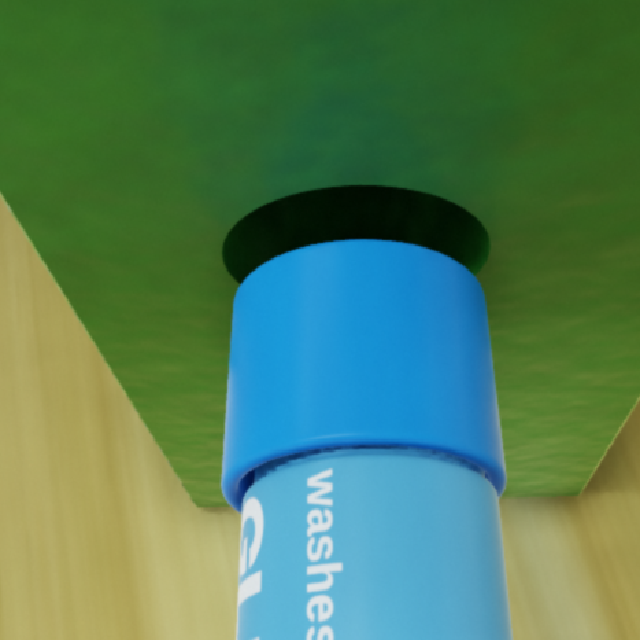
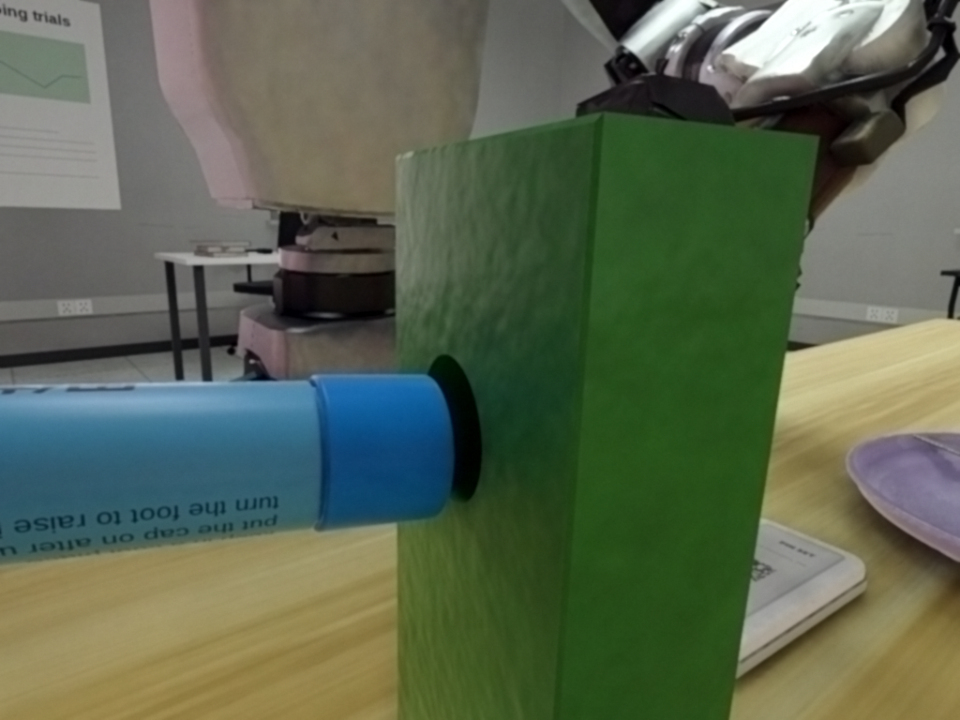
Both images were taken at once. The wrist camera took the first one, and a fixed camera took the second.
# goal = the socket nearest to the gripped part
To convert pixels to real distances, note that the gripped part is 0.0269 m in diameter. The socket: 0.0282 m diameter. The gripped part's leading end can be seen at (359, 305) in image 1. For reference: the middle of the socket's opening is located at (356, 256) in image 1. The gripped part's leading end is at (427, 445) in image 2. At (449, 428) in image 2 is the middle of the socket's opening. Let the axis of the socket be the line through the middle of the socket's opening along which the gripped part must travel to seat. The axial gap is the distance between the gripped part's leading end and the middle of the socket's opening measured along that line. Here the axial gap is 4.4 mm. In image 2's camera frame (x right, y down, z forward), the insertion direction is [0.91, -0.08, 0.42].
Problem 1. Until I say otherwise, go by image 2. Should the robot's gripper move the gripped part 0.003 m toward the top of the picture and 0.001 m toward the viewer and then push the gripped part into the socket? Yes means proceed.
No. Tilt the gripped part's rear end 4° toward the bottom of the picture, pivoting on its leading end. Then make that move, and slide it straight in.
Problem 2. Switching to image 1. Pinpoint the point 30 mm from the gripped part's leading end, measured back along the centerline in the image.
(366, 596)
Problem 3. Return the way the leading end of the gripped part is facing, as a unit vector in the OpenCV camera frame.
[-0.01, -0.83, 0.56]
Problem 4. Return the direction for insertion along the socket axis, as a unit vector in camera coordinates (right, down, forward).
[-0.02, -0.87, 0.49]
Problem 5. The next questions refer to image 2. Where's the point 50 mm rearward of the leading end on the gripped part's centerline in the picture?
(111, 466)
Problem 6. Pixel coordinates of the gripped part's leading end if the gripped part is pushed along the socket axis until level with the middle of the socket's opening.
(449, 442)
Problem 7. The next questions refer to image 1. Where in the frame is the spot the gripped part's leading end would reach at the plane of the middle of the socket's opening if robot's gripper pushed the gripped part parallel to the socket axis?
(357, 268)
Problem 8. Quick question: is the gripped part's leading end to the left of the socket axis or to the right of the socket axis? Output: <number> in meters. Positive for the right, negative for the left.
0.000
